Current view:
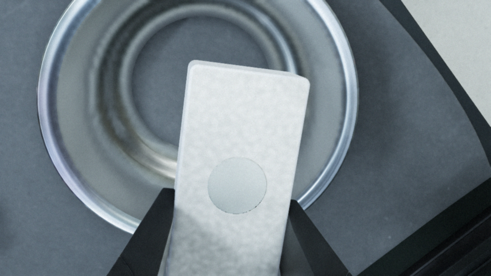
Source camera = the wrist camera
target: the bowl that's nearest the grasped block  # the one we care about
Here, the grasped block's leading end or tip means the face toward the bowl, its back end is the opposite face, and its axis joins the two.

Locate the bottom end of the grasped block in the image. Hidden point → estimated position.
(228, 166)

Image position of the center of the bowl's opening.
(204, 113)

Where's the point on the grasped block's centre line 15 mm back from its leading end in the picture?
(233, 180)

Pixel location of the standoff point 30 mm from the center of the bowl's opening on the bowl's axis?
(206, 136)

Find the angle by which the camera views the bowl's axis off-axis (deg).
16

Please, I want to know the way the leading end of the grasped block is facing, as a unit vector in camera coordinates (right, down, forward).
[-0.14, -0.22, 0.97]

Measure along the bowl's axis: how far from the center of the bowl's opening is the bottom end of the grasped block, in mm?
34.0 mm

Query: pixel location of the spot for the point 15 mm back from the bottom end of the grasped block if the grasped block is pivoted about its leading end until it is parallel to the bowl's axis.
(232, 184)

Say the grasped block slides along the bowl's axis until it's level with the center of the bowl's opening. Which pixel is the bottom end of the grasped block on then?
(223, 135)

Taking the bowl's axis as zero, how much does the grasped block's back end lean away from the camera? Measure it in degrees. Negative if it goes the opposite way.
-6

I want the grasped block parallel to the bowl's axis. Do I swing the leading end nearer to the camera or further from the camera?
nearer

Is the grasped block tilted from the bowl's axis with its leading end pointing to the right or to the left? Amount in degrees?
3° left

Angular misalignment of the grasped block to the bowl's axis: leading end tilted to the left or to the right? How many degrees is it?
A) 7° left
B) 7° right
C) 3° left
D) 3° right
C

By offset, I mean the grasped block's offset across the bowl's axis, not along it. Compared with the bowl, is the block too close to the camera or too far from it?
Too far

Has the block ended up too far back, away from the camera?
Yes
